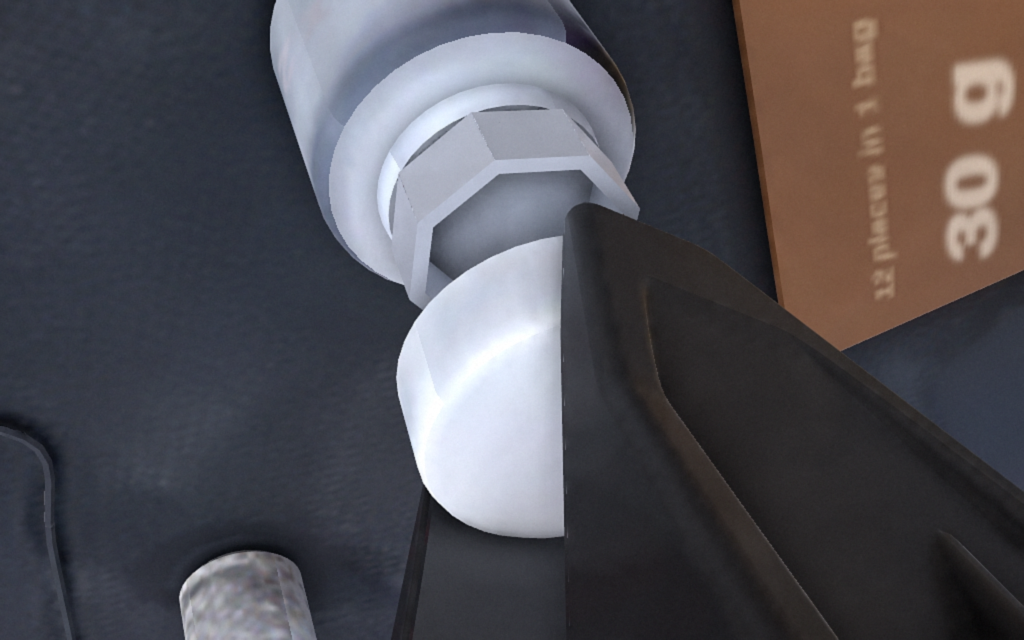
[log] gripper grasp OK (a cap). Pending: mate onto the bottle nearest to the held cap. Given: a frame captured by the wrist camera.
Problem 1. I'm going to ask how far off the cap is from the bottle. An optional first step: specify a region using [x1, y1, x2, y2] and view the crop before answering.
[250, 10, 750, 510]
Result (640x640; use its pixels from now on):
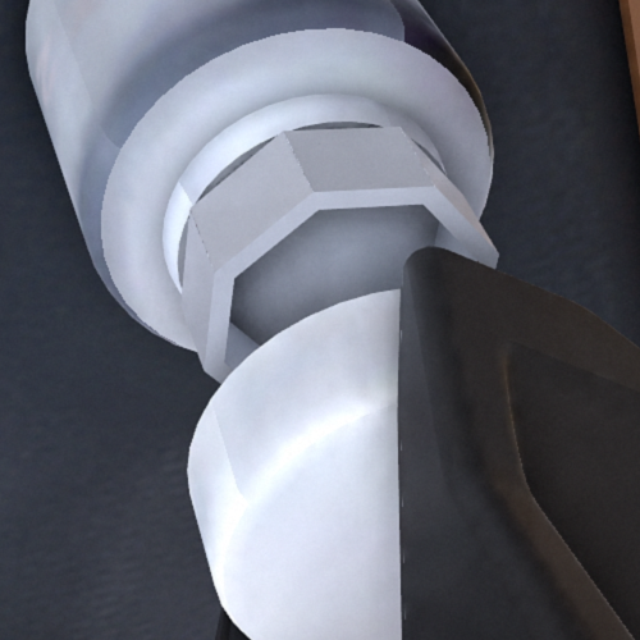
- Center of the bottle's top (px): (351, 312)
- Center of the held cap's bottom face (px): (381, 429)
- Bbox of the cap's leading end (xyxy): [183, 272, 569, 563]
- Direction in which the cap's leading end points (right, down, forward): [-0.25, -0.67, 0.70]
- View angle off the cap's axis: 47 degrees
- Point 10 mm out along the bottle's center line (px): (396, 407)
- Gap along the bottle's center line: 7.7 mm
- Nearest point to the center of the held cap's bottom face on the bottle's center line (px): (385, 385)
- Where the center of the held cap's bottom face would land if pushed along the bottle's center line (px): (347, 356)
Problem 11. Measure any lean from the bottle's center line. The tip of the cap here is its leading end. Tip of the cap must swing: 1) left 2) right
1
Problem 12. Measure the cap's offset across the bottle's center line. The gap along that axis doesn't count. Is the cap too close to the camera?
No.
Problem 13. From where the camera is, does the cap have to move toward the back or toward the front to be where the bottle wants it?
front
